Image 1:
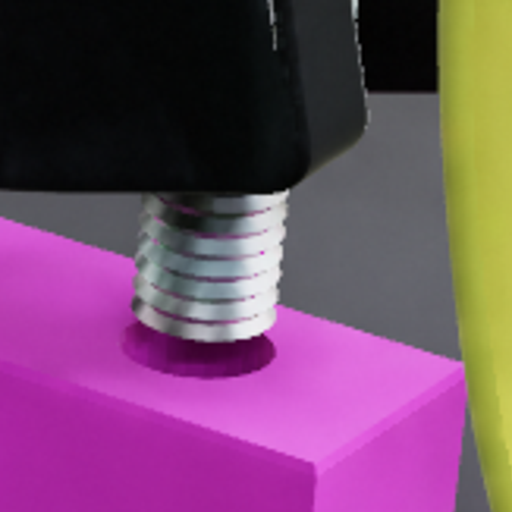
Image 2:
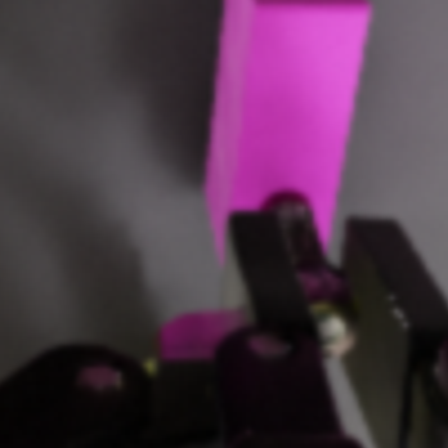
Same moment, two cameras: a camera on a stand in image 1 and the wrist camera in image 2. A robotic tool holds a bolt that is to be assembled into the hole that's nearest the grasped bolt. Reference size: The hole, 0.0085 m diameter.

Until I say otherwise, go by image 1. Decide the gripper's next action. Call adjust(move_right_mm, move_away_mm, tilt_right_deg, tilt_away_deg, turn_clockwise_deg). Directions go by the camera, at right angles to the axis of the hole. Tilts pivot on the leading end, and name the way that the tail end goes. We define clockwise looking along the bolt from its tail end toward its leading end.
adjust(-0.1, -0.1, -1, 2, 0)
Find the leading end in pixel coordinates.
[203, 308]
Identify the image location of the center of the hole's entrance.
[197, 345]
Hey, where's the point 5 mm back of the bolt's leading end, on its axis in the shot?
[211, 224]
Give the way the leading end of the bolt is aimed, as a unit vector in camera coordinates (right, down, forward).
[-0.12, 0.94, 0.32]
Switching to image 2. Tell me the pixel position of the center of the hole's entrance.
[285, 211]
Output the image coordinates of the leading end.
[288, 220]
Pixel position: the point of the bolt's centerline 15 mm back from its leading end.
[306, 286]
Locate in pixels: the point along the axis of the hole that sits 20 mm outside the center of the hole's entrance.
[312, 297]
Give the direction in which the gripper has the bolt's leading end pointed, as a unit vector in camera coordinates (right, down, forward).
[-0.04, -0.53, 0.85]
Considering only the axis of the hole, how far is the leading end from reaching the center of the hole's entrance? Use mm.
2.2 mm
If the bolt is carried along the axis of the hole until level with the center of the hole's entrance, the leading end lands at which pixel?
[286, 212]
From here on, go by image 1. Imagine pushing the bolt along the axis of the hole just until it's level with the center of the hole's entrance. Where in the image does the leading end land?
[199, 345]
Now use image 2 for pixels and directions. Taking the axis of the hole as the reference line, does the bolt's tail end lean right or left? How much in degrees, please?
Left, 1.6 degrees
